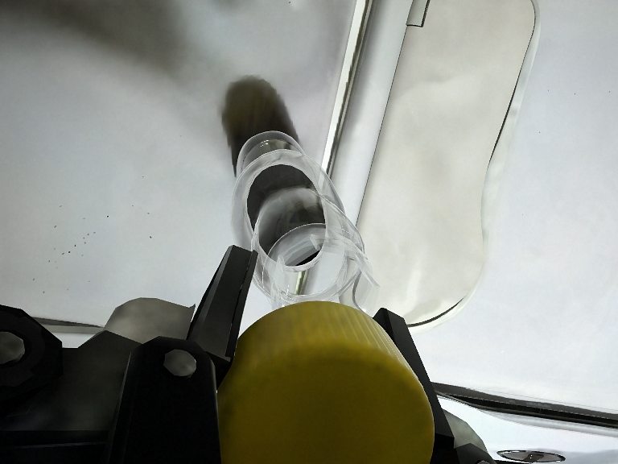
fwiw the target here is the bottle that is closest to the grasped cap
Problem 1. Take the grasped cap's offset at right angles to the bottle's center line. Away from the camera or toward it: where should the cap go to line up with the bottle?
Toward it
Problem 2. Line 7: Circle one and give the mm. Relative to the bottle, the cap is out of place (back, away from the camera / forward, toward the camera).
Back, away from the camera, 3.0 mm
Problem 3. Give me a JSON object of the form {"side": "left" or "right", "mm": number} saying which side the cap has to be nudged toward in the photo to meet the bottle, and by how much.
{"side": "right", "mm": 9.3}
